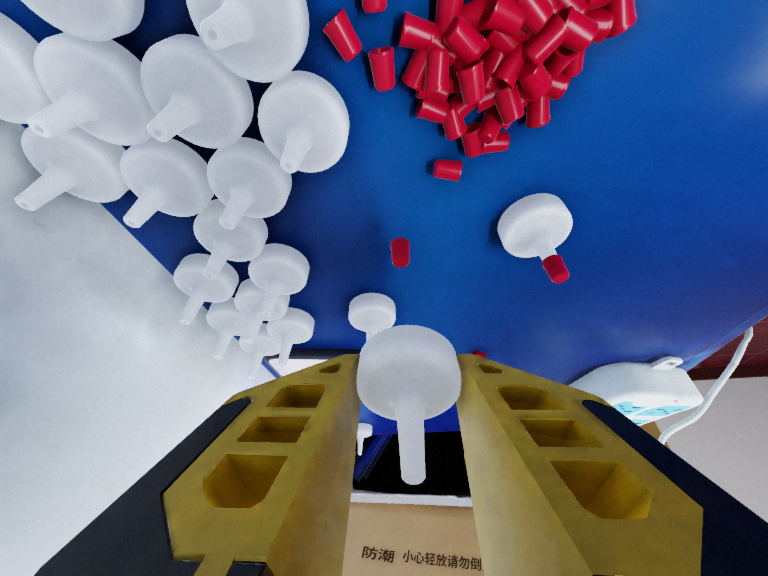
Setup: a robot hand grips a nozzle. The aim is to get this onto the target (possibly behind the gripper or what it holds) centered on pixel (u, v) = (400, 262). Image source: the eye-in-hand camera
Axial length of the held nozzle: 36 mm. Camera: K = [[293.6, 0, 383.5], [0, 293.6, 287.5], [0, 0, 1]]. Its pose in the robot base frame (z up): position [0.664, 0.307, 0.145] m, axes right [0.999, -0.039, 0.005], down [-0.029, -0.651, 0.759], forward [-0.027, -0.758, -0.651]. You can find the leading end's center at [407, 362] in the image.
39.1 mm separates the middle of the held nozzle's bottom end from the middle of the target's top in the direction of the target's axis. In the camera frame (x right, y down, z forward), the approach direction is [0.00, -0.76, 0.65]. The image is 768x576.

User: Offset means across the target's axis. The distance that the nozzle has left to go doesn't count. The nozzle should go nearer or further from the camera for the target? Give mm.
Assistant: Nearer, 8 mm.
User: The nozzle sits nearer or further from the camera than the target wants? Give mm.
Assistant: Further, 8 mm.
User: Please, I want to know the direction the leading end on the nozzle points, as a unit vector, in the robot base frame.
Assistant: [0.02, -0.32, -0.95]
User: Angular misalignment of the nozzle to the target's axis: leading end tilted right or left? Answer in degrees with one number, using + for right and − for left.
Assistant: 0
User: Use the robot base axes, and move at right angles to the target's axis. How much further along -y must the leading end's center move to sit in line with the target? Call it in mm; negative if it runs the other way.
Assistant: -8
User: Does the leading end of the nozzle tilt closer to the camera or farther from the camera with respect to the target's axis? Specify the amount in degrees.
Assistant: 18° farther
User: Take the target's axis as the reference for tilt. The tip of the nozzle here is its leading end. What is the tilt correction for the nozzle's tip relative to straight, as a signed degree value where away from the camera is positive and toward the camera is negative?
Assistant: -18°
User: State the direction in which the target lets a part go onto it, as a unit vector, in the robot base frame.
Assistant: [0.00, 0.00, -1.00]
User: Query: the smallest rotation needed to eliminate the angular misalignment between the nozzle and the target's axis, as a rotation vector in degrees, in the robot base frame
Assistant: [18, 1, 0]
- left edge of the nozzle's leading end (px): [359, 364]
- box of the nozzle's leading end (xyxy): [358, 324, 456, 395]
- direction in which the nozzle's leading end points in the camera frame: [0.03, -0.51, 0.86]
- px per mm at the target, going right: 2.5
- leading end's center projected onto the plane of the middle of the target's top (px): [401, 276]
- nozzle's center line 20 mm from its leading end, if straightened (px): [411, 427]
